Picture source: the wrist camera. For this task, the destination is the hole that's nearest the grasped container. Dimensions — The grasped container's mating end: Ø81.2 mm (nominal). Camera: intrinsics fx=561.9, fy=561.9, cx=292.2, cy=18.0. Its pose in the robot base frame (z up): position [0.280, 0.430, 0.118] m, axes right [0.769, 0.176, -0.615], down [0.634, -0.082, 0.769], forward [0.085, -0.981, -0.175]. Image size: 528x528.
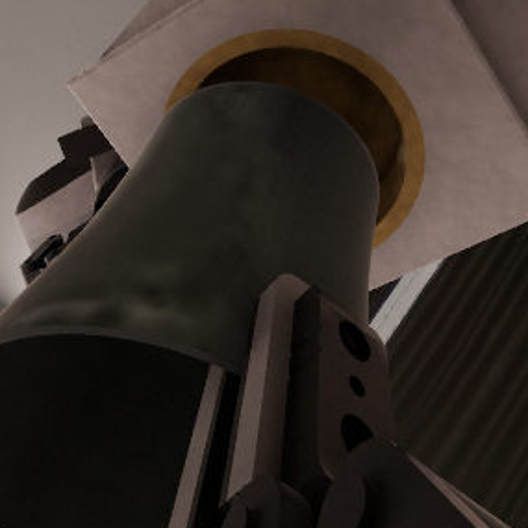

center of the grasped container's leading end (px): (260, 181)
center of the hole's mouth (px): (289, 156)
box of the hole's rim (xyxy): [177, 47, 406, 254]
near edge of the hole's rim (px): (318, 51)
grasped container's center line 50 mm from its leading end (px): (221, 303)
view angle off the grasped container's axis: 41 degrees
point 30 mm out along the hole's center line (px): (277, 206)
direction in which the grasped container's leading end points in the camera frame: [0.16, -0.38, 0.91]
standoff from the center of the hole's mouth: 8.1 mm
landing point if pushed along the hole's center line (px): (264, 169)
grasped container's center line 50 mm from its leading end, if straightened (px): (228, 285)

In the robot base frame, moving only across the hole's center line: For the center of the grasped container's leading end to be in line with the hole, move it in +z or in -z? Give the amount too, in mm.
-z, 9.0 mm

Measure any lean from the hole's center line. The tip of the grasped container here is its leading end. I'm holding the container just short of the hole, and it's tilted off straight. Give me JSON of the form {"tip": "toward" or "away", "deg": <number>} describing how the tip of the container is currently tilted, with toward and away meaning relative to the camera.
{"tip": "toward", "deg": 8}

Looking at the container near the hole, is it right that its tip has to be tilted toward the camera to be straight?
No

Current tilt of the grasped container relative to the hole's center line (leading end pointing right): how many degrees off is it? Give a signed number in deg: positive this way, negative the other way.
1

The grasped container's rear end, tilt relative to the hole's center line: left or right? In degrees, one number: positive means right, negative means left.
-1

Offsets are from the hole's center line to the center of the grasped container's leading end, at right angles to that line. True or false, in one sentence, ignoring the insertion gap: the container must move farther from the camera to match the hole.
False, it must not move farther from the camera.

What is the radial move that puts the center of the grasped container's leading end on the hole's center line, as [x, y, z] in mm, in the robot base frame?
[3.3, 4.4, -9.0]

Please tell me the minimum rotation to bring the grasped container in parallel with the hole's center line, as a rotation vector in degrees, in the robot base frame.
[-7, -1, 2]
